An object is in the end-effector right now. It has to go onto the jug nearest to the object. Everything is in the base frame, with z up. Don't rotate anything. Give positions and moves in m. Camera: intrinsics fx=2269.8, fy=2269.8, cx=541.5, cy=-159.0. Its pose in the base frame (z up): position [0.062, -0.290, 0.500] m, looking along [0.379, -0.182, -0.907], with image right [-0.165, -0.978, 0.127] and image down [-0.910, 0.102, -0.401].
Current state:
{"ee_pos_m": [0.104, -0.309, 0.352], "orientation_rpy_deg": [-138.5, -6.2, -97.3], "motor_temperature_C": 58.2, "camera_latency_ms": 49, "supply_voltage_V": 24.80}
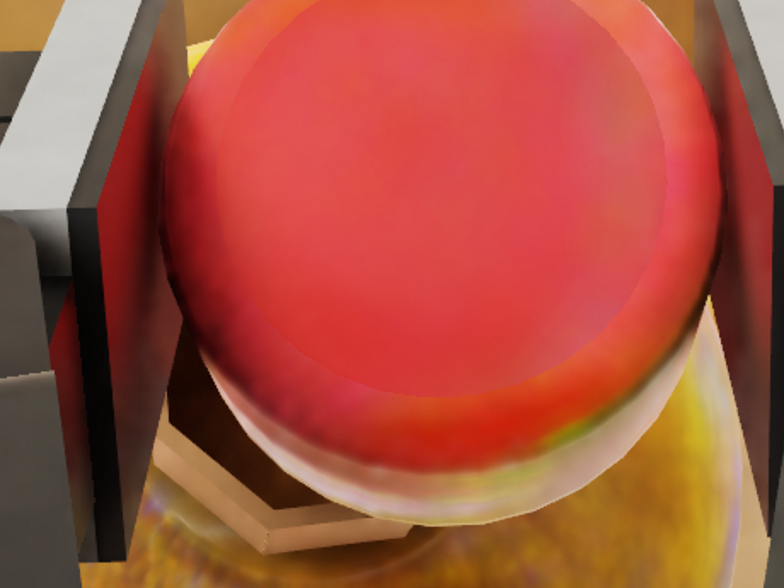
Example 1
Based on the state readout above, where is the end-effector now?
[0.104, -0.309, 0.352]
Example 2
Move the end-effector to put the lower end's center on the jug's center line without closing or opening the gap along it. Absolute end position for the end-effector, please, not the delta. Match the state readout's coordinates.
[0.105, -0.301, 0.352]
